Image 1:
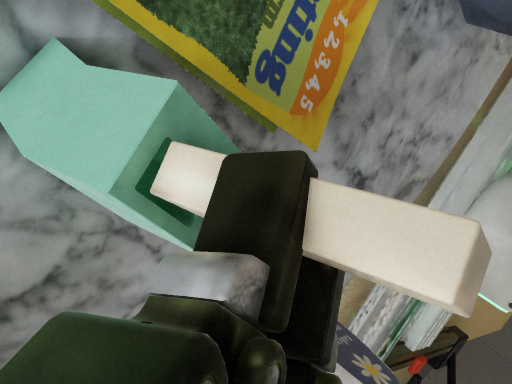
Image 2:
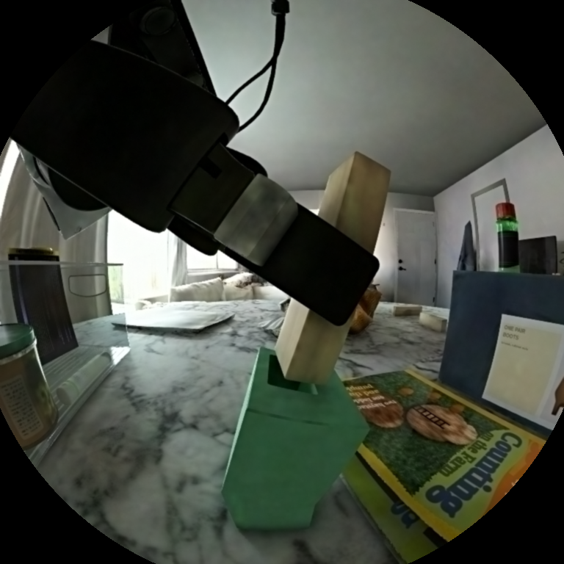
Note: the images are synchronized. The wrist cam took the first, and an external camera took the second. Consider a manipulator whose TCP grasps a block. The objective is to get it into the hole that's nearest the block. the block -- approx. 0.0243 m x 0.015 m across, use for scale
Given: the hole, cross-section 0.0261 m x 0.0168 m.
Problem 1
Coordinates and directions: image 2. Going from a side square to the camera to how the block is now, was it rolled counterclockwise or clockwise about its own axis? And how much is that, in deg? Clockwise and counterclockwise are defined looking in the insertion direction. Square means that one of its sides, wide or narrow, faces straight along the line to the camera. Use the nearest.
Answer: 23 deg counterclockwise
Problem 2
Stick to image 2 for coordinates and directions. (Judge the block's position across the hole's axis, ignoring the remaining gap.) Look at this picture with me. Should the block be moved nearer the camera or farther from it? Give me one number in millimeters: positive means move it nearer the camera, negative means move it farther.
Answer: +0.8 mm
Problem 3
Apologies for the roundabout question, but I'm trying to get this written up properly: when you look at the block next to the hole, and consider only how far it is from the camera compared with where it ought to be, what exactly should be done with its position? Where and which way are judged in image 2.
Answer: Move it closer to the camera
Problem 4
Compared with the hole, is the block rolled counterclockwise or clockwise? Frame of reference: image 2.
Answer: counterclockwise
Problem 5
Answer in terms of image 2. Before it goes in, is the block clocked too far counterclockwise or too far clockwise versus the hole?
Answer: counterclockwise
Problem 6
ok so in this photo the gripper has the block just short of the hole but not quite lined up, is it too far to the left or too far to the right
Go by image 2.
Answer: too far to the right
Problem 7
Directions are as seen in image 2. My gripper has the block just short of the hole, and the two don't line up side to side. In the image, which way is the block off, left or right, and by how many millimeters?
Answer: Right, 1.7 mm
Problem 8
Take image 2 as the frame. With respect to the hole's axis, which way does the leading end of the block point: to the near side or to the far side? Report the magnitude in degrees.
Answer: 1 deg to the far side
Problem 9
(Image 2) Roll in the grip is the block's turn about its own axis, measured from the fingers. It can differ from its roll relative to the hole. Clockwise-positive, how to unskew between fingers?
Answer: +11°
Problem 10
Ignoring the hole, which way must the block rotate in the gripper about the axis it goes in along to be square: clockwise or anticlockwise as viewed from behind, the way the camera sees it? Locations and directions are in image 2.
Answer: clockwise
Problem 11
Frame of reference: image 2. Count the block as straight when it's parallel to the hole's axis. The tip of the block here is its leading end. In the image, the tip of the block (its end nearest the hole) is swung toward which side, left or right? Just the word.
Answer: left
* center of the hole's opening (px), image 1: [179, 185]
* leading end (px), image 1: [188, 181]
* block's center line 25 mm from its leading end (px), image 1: [257, 204]
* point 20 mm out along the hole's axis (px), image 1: [230, 203]
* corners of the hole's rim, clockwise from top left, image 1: [167, 135], [216, 181], [189, 228], [133, 188]
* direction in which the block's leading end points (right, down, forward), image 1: [-0.78, -0.24, 0.58]
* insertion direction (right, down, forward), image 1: [-0.76, -0.25, 0.59]
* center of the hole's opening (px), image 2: [290, 372]
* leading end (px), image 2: [297, 366]
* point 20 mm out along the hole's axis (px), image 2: [307, 322]
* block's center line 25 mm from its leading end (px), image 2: [320, 302]
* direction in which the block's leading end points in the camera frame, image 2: [-0.31, 0.95, 0.04]
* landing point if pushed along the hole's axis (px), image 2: [295, 372]
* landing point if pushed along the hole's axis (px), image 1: [181, 178]
